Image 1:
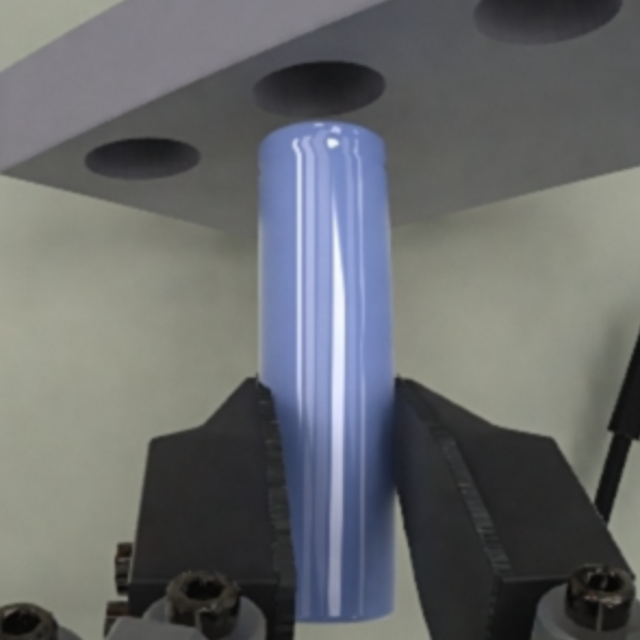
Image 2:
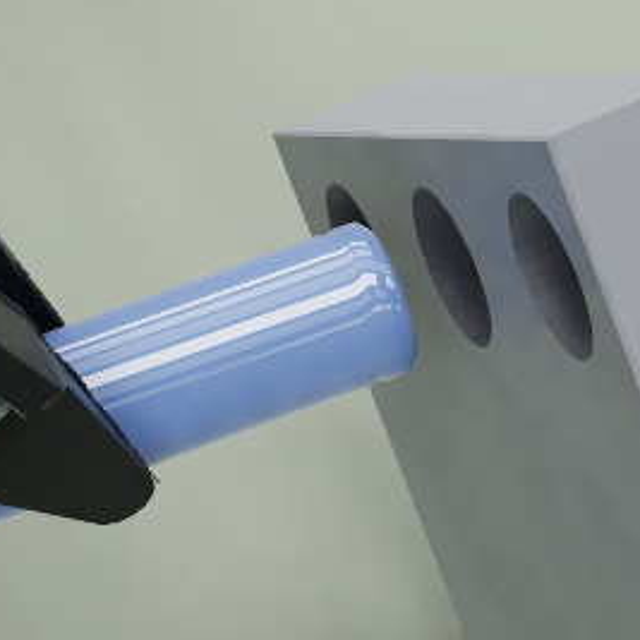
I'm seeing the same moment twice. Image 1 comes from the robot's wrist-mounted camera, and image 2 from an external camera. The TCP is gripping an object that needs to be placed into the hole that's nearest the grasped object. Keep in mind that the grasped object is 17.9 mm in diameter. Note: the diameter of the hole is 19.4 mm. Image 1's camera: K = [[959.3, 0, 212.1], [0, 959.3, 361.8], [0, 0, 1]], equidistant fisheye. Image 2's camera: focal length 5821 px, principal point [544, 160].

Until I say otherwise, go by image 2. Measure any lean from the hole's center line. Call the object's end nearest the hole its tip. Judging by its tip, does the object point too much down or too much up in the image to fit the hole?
down
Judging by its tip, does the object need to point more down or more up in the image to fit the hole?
up
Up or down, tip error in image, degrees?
Down 3°
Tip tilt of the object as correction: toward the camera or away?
As correction, the tip should be tilted 2° away from the camera.
